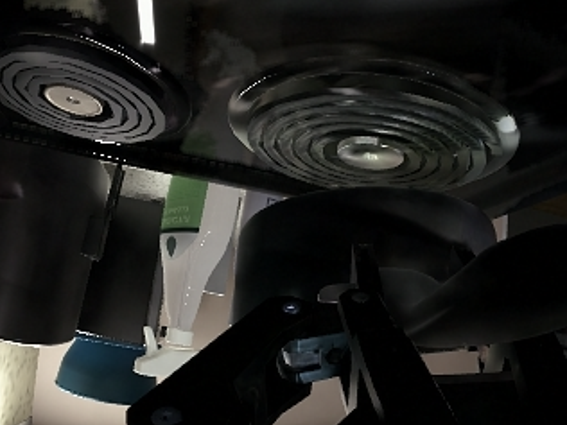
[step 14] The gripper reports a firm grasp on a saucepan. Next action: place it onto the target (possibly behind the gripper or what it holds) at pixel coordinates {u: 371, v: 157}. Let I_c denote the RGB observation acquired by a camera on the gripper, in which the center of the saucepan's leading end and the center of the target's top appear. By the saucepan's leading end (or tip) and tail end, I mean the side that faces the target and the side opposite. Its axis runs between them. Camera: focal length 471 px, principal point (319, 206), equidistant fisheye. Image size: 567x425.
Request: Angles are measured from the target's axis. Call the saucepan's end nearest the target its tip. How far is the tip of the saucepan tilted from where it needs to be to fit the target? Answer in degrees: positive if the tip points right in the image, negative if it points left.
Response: -7.5°
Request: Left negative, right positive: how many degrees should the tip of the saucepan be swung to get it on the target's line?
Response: 7.5°
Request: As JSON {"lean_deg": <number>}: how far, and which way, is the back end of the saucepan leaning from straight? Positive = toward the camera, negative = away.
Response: {"lean_deg": 5.6}
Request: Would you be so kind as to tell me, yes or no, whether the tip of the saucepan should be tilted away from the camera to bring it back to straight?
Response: No
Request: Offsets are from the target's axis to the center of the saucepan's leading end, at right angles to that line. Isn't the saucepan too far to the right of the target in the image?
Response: Yes
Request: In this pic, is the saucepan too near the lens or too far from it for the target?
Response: Too far
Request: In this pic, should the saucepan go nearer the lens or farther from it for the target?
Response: Nearer
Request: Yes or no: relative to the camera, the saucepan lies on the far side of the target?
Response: Yes
